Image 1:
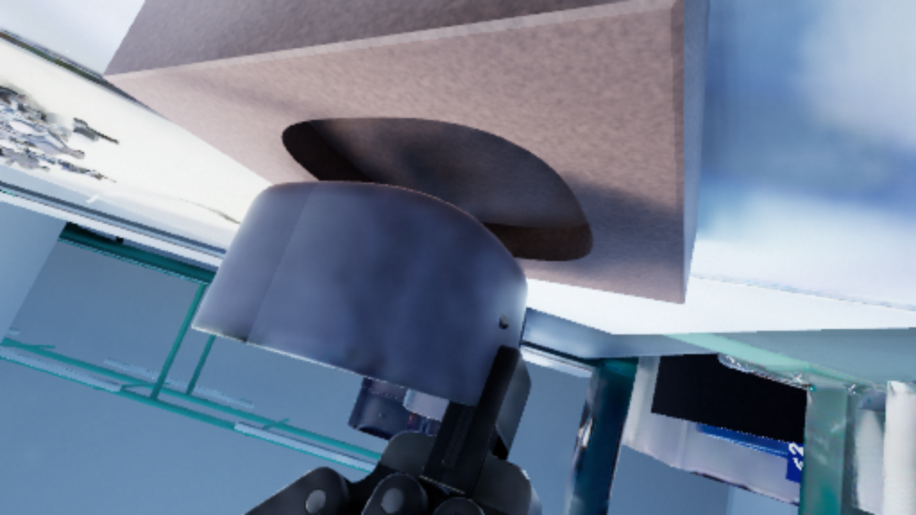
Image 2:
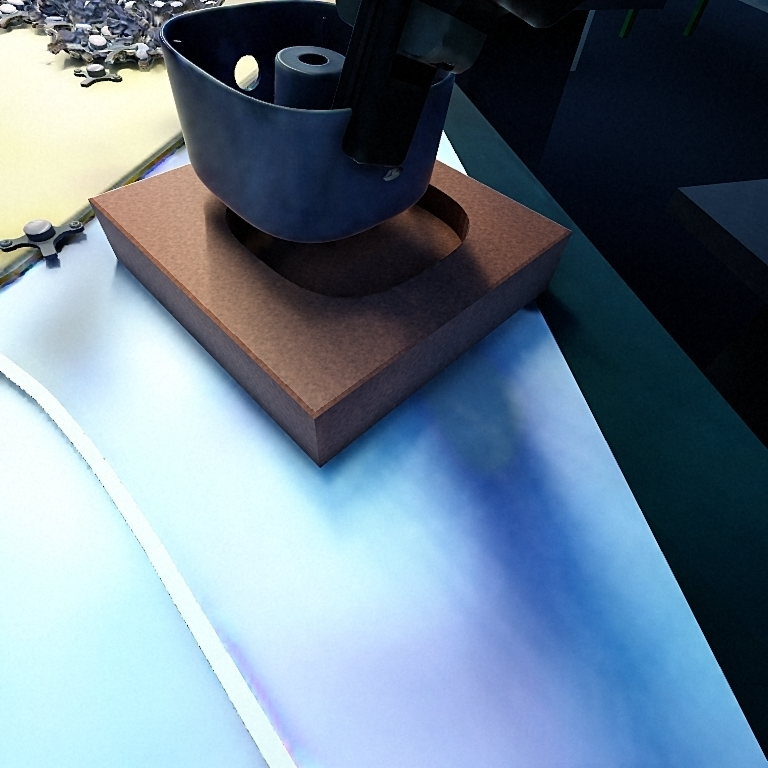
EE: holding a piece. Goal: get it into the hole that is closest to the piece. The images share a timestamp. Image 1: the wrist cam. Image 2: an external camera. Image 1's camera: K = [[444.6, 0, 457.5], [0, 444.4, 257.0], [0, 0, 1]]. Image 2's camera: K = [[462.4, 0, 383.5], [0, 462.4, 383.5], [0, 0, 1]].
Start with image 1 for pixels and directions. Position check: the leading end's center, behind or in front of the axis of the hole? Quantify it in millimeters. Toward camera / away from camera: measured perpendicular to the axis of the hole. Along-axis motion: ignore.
13.1 mm behind

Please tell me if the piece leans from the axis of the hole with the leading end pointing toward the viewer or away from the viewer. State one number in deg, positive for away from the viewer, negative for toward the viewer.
3.6

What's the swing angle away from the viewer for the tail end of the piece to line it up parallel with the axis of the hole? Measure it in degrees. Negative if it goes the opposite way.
3.6

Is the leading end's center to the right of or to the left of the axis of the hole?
left

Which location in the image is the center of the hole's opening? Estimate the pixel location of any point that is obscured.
[442, 204]

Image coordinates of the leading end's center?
[402, 239]

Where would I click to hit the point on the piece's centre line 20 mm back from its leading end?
[383, 298]

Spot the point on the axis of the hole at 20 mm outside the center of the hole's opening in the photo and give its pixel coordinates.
[422, 266]

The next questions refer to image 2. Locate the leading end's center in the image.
[313, 178]

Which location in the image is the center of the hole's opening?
[349, 215]

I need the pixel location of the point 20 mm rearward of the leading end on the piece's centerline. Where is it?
[313, 124]

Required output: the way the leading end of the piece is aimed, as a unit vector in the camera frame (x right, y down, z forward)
[-0.12, 0.60, 0.79]

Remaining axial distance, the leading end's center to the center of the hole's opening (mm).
10.9 mm

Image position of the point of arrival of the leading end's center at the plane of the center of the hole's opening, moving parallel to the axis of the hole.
[315, 203]

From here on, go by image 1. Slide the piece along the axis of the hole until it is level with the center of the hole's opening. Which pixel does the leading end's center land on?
[412, 208]
